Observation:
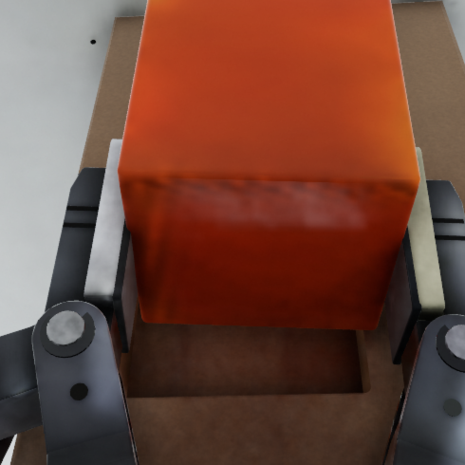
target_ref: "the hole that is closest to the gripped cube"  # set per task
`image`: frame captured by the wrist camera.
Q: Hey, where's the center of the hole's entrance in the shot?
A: (240, 289)

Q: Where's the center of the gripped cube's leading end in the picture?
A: (260, 232)

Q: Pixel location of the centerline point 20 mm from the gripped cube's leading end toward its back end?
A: (263, 176)

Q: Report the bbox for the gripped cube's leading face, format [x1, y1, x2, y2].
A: [141, 150, 377, 333]

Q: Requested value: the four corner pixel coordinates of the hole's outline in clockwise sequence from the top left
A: (137, 208), (346, 201), (371, 392), (110, 398)

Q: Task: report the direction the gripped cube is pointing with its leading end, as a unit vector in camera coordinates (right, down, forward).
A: [0.00, 0.66, 0.75]

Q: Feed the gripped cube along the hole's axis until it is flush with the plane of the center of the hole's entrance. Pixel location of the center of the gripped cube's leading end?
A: (261, 251)

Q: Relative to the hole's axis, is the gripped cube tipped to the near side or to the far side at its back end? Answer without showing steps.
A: Near side

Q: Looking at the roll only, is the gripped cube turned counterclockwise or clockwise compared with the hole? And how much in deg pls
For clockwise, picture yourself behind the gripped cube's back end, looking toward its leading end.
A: 1.3 degrees clockwise

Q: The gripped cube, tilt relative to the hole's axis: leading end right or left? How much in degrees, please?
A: 3.8 degrees left

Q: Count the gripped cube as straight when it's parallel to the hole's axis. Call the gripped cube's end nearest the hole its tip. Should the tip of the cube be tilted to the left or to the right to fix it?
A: The tip should be tilted to the right.

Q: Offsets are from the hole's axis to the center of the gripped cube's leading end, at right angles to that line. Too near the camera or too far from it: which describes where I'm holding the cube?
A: Too far from it.

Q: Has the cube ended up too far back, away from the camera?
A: Yes

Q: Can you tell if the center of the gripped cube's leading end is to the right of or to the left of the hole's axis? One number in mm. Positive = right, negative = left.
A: 5.5

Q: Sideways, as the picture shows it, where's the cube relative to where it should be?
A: Too far right
